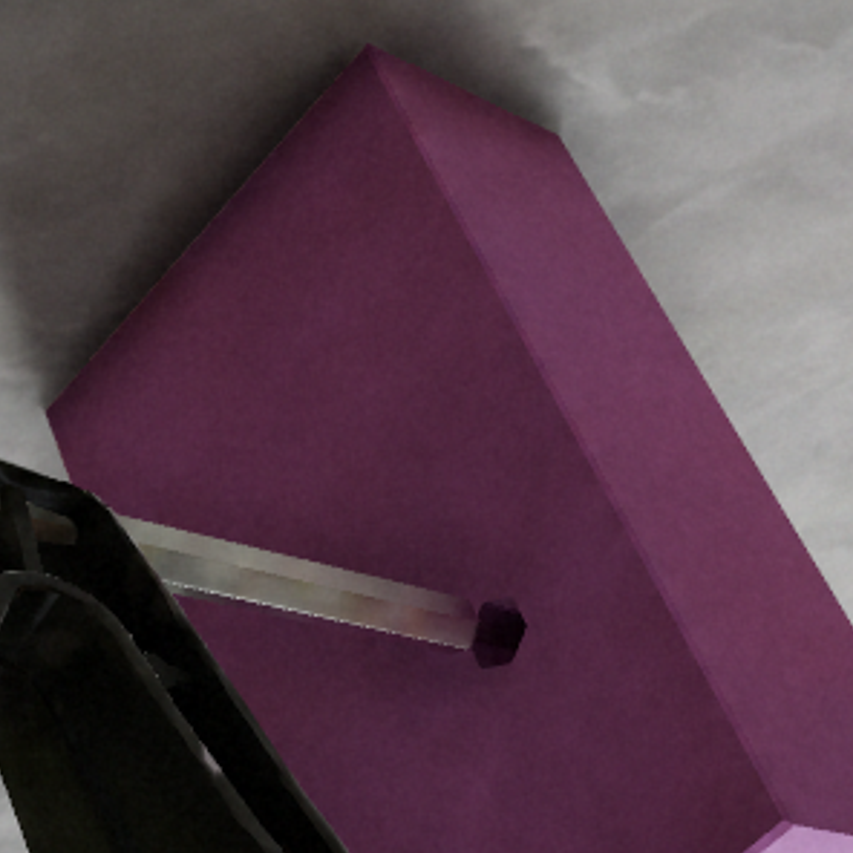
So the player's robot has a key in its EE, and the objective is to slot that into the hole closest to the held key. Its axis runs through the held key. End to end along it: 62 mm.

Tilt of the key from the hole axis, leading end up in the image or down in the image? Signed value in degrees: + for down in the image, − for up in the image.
0
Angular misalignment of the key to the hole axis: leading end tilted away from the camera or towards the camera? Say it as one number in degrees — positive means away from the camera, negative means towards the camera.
-5
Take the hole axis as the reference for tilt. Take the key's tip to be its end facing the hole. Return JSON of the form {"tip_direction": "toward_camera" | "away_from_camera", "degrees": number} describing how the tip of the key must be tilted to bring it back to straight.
{"tip_direction": "away_from_camera", "degrees": 5}
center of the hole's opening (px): x=496, y=632
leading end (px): x=463, y=628
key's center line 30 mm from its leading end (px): x=144, y=550
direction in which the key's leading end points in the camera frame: [0.74, 0.23, 0.63]
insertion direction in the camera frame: [0.68, 0.22, 0.70]
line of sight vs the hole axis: 43 degrees
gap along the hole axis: 3.5 mm
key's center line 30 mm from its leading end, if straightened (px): x=167, y=556
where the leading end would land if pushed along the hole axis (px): x=494, y=635
